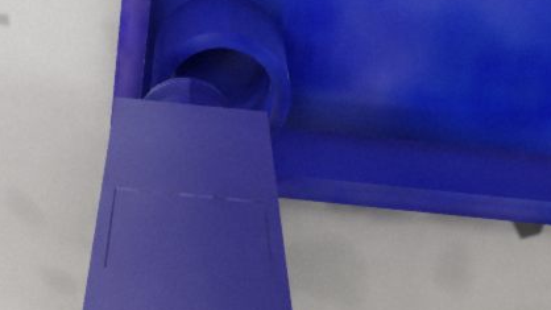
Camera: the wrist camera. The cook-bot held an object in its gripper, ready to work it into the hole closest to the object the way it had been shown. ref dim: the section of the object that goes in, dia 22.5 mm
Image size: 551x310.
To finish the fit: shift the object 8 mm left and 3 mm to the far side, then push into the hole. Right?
Not yet. That move goes the wrong way. Tilt the object's back end 2° to the far side, pivoting on its leading end. Shift the object 8 mm right and 3 mm to the far side. Then guide it straight in.
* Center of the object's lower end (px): [185, 119]
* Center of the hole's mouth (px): [220, 97]
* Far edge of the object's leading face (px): [185, 161]
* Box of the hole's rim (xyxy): [166, 47, 274, 144]
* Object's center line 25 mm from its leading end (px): [183, 171]
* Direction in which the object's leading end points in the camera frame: [0.02, -0.41, 0.91]
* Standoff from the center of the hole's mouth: 16 mm
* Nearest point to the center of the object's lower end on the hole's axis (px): [221, 129]
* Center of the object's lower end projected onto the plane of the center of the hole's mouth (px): [186, 87]
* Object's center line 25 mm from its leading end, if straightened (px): [183, 175]
